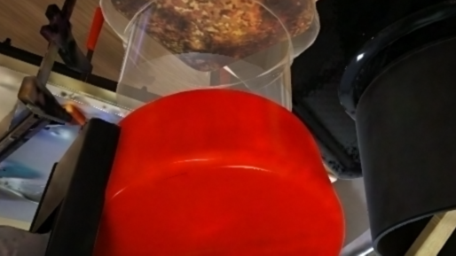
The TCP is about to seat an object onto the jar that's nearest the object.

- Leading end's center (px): [208, 185]
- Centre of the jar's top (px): [204, 108]
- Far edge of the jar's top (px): [201, 147]
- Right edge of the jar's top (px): [290, 115]
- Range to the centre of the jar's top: 12.4 cm
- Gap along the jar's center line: 25.3 mm
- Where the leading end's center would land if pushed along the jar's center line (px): [214, 100]
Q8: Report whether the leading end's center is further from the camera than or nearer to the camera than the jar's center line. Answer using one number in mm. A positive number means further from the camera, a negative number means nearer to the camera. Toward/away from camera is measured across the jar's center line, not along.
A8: -4.7
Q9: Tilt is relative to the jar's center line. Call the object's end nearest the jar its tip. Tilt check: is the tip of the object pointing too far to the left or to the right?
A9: left
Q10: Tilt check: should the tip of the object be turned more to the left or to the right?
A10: right
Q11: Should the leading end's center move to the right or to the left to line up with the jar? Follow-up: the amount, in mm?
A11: Left, 2.7 mm
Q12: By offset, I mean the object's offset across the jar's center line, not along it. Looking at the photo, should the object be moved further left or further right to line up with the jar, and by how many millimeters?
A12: Further left, 2.7 mm
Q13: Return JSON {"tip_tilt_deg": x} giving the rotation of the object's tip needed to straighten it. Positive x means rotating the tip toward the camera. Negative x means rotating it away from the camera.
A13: {"tip_tilt_deg": 24.7}
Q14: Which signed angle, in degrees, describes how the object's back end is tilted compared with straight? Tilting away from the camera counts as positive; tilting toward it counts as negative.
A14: -24.7°
